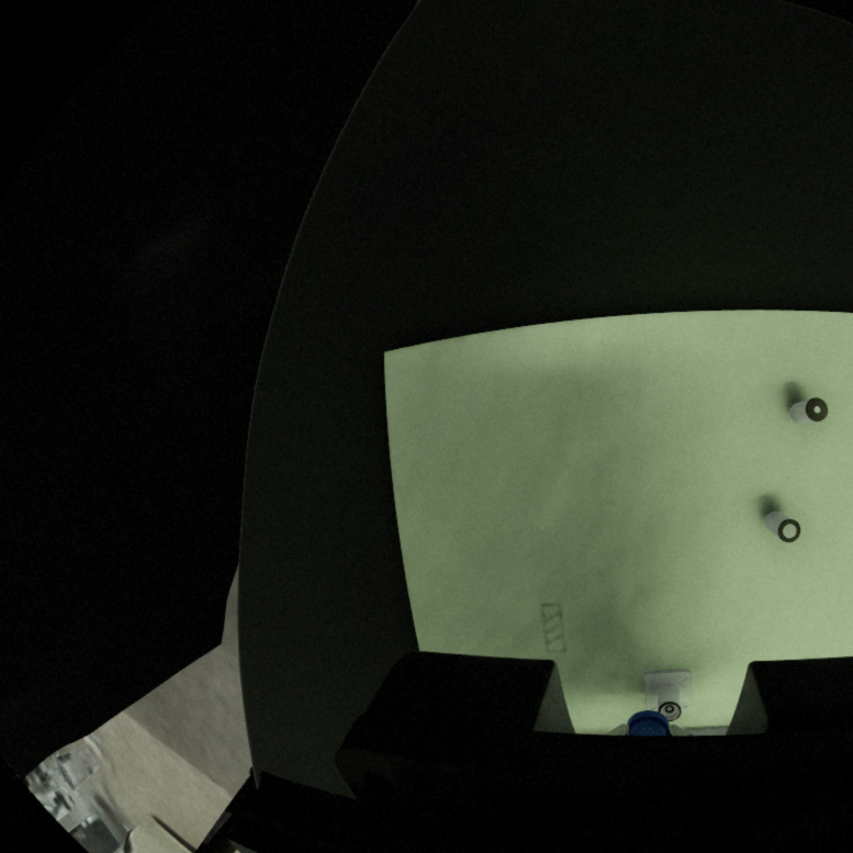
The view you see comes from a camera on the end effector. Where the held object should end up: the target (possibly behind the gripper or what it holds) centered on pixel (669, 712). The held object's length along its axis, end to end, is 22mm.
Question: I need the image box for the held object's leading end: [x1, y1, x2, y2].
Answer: [626, 709, 669, 741]
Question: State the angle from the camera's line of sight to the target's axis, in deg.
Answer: 32°
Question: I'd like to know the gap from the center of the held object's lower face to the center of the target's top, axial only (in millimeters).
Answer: 9 mm
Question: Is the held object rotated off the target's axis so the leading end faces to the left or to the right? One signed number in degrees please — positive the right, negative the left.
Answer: 0
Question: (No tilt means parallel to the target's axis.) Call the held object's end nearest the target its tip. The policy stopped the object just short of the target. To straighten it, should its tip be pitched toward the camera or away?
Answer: Its tip should be pitched away from the camera.
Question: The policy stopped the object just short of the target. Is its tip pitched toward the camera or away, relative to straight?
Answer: Its tip is pitched toward the camera.
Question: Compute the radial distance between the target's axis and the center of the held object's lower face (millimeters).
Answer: 8 mm
